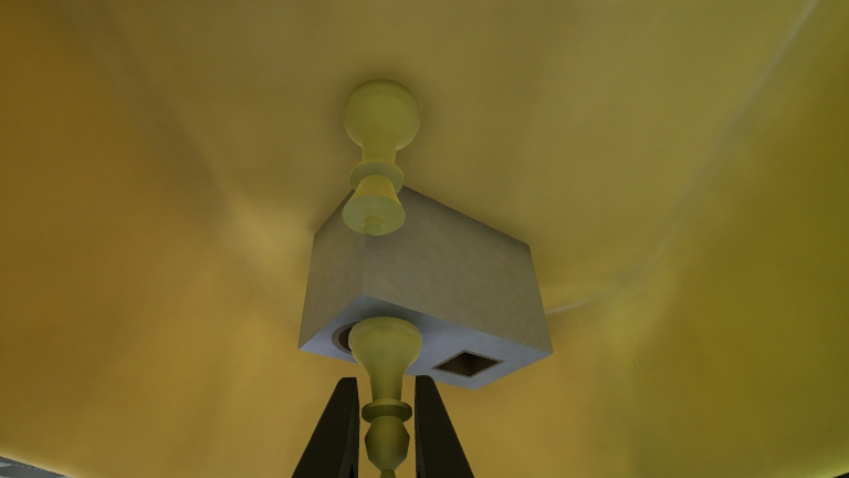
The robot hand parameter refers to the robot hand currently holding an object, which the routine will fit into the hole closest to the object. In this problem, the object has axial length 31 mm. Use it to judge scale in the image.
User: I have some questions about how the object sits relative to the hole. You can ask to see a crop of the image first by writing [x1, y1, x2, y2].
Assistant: [250, 148, 580, 478]
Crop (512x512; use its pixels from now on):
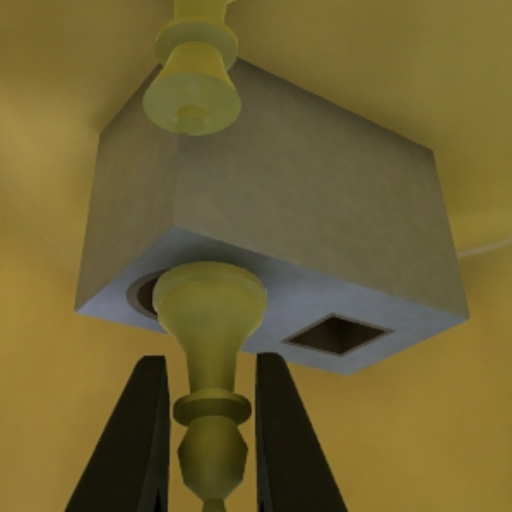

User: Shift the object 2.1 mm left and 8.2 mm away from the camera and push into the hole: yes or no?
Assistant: No. Swing the object's rear end 7° away from the camera, pivoting on its leading end. Then make that move, and slide it straight in.

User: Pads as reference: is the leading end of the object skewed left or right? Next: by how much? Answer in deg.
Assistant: 0°

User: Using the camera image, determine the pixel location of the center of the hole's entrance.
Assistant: (196, 299)

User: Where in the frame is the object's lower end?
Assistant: (210, 292)

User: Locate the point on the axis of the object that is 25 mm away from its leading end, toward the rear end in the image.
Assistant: (207, 470)

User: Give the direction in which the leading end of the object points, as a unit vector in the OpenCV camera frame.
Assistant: [-0.05, -0.71, 0.71]

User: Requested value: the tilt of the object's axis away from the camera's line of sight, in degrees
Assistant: 57°

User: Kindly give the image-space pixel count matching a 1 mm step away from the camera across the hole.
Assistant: 2.8

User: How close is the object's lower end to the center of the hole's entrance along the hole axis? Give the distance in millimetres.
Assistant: 2.7 mm

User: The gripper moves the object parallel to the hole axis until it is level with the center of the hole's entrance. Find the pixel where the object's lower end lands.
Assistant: (211, 275)

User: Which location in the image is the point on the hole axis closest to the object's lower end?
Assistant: (196, 315)

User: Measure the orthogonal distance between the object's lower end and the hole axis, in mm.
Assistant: 8.4 mm
